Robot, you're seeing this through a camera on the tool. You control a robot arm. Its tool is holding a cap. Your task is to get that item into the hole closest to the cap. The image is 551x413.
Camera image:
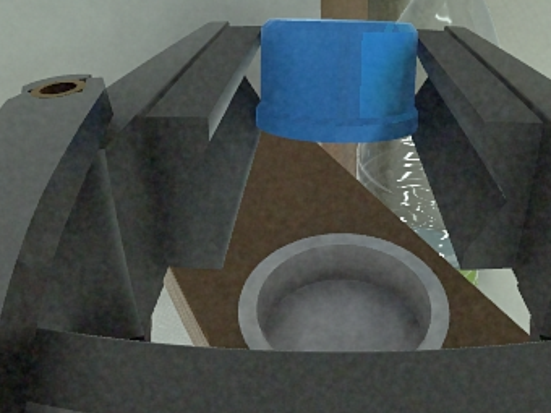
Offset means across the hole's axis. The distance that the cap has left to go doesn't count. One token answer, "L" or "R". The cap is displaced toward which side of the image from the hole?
L
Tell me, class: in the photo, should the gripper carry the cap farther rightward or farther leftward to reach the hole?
It should carry it farther rightward.
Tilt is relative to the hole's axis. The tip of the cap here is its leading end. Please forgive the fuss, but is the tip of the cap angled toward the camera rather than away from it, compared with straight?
Yes
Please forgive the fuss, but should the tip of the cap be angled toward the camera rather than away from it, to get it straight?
No
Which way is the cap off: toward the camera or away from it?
Away from the camera, 19.7 mm.
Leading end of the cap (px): (336, 123)
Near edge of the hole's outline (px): (342, 378)
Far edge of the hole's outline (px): (345, 244)
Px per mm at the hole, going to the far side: 3.6
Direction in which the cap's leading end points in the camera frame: [-0.03, 0.97, 0.24]
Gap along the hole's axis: 32.9 mm
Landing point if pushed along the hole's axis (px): (334, 241)
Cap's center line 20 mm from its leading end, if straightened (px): (338, 30)
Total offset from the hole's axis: 19.8 mm
